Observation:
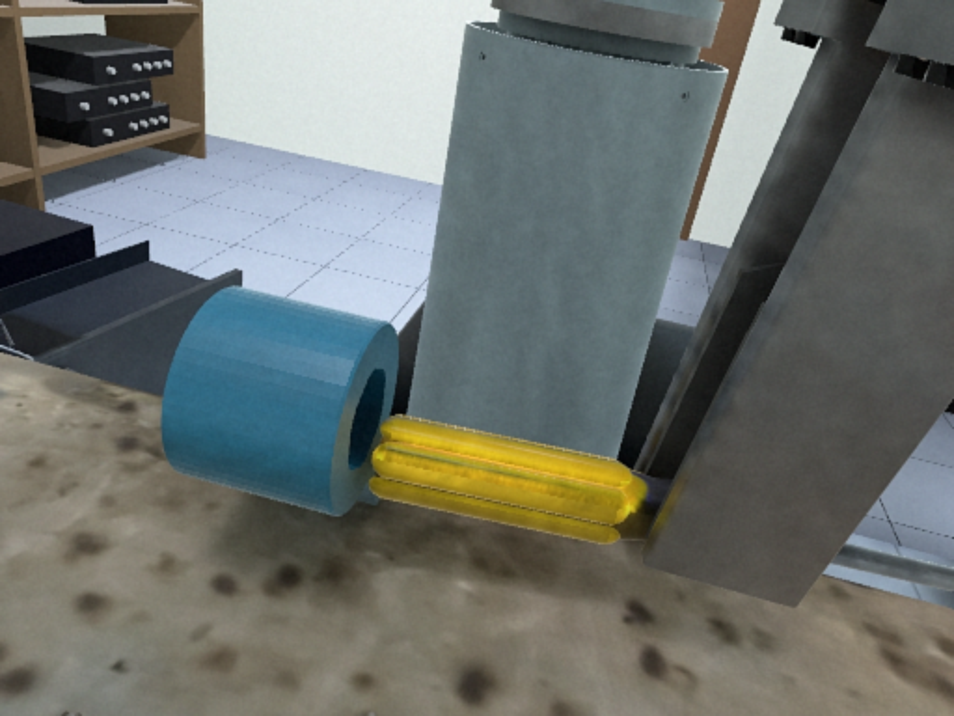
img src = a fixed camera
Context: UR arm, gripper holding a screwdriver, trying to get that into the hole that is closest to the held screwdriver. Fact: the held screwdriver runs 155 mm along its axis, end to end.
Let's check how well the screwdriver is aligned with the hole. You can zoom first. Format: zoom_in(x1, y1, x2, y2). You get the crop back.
zoom_in(230, 220, 680, 670)
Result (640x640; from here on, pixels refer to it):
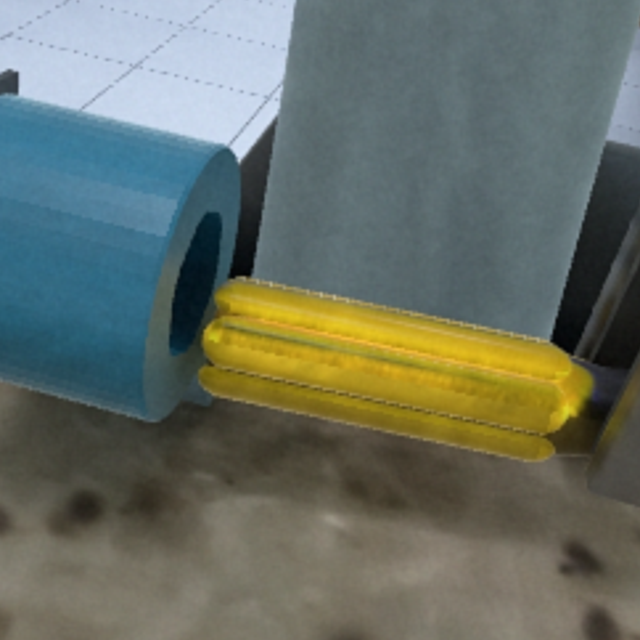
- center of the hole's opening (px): [196, 283]
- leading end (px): [210, 331]
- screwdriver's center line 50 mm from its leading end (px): [561, 405]
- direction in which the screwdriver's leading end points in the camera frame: [-0.98, -0.21, 0.00]
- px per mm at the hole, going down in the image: 7.7
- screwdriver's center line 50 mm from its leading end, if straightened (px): [565, 423]
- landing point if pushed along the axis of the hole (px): [199, 328]
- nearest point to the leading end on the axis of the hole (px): [207, 286]

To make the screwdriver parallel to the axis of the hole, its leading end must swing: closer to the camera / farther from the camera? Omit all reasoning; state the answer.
farther

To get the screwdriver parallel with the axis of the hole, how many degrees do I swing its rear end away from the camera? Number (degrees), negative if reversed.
-6

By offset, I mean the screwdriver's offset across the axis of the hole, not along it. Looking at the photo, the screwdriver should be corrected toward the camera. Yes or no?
Yes

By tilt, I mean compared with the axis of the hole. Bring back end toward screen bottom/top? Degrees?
Toward screen bottom, 2°

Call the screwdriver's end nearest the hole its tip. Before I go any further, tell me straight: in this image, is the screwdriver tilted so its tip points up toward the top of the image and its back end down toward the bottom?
No
